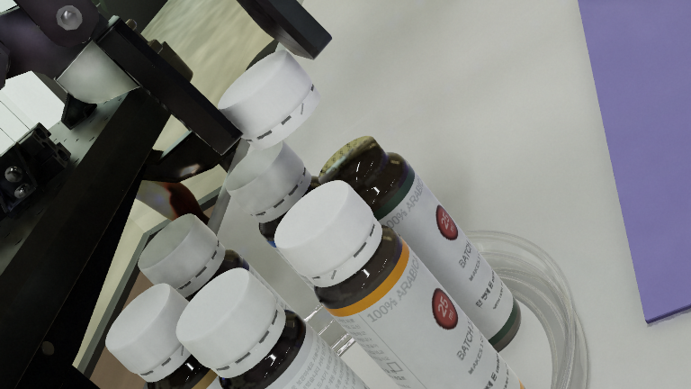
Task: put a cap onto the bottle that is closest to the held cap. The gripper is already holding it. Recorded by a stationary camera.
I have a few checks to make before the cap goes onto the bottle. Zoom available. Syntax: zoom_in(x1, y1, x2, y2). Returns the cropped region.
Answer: zoom_in(190, 40, 410, 260)
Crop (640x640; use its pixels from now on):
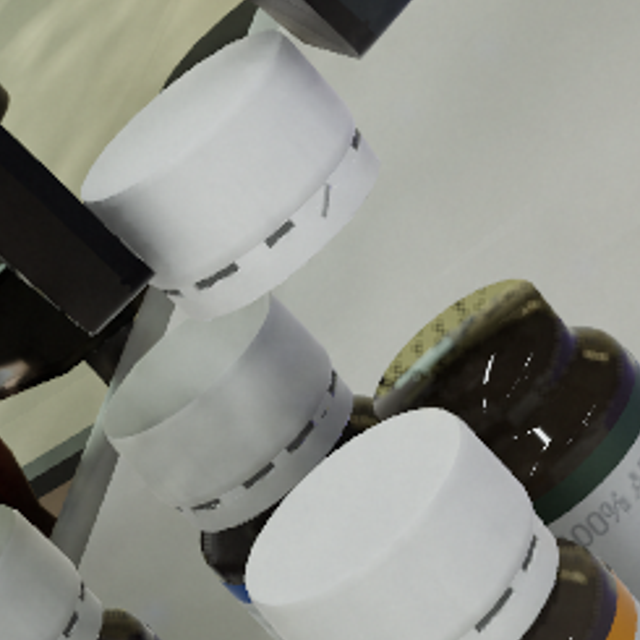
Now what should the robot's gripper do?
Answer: Move the cap 5.0 mm to the right and 7.7 mm away from the viewer. Then push it straight on.
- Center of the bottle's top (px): (454, 349)
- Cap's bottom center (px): (282, 236)
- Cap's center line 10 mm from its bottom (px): (205, 145)
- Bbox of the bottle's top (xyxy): [372, 278, 538, 422]
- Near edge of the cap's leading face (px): (305, 265)
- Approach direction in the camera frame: [0.59, 0.70, 0.40]
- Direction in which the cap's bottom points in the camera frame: [0.60, 0.71, 0.38]
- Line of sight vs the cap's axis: 73.7°
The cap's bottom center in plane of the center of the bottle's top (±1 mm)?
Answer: No
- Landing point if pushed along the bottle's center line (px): (431, 411)
